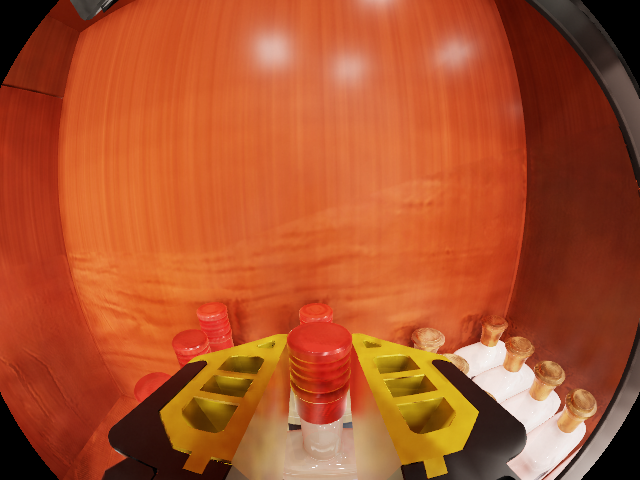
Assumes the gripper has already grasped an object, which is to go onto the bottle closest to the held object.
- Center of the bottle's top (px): (321, 409)
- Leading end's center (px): (320, 407)
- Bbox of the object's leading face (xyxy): [295, 390, 346, 425]
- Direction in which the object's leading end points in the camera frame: [0.02, 0.99, 0.15]
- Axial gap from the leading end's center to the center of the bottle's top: 2 mm
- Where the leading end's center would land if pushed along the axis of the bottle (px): (320, 409)
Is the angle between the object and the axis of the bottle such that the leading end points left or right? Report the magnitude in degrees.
Left, 0.6°
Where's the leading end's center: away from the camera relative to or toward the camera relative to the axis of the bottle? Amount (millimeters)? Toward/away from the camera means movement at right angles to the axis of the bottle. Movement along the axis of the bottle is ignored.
0 mm
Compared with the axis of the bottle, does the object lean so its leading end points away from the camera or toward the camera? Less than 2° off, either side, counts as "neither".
Toward
